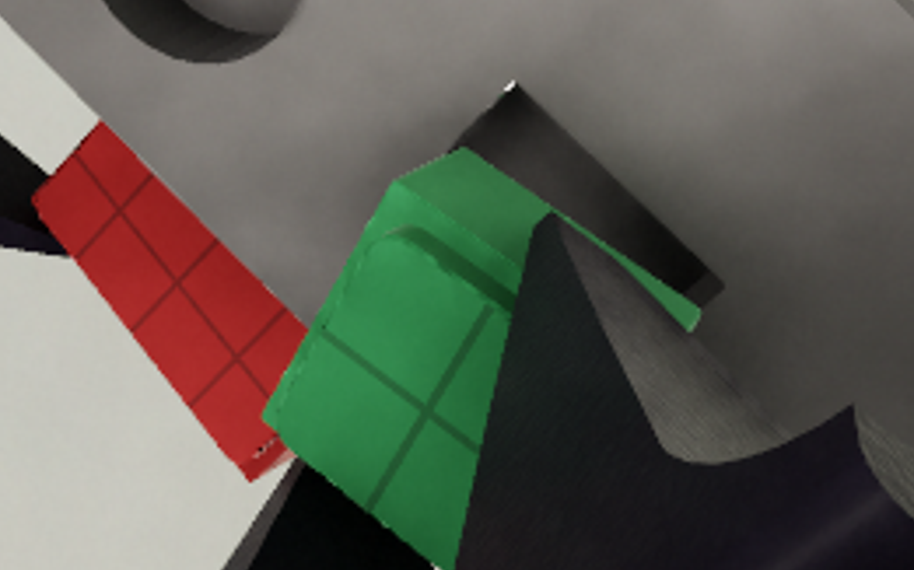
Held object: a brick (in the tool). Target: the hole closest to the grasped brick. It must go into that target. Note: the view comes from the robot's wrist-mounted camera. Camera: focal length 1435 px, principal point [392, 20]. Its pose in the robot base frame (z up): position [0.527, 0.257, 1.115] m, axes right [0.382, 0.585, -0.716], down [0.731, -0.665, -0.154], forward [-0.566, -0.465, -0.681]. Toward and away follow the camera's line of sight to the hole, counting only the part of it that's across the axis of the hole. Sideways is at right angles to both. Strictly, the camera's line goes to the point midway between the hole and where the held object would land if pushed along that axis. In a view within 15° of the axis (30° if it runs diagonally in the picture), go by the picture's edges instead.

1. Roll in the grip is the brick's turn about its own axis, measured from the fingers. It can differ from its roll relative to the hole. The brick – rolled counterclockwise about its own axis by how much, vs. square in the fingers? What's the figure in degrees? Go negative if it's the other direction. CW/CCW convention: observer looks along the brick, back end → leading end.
+16
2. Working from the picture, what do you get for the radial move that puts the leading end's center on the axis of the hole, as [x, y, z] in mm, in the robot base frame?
[-2.5, -0.4, 1.6]
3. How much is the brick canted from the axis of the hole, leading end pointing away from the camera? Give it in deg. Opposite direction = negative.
+8
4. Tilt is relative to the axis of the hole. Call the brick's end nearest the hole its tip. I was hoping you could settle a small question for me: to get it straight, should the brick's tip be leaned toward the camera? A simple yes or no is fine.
Yes
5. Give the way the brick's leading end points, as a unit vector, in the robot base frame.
[-0.43, -0.12, -0.90]
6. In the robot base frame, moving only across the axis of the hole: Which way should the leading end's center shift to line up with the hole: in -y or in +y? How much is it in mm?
-y, 0.4 mm
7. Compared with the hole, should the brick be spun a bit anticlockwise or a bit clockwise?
clockwise
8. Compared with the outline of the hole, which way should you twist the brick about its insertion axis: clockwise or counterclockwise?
Twist it clockwise.
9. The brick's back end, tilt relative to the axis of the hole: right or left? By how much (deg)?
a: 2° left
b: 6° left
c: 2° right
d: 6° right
b
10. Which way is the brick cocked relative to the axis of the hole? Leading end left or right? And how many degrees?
Right, 6°
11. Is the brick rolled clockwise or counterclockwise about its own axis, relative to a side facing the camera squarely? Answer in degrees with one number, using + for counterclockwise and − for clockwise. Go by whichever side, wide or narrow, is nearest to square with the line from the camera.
+15
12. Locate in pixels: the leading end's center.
[509, 338]
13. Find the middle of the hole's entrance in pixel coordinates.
[527, 268]
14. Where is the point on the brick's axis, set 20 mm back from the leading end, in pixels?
[443, 397]
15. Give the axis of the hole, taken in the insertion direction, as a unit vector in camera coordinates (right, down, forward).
[0.40, -0.27, 0.88]
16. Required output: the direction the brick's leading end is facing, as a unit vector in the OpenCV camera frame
[0.41, -0.09, 0.91]
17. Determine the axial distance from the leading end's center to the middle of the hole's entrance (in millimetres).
14.2 mm
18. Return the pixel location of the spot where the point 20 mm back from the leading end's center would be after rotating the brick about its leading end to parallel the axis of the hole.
[444, 430]
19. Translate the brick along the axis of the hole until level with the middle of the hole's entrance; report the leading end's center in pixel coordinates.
[548, 284]
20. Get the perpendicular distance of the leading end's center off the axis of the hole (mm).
3.0 mm
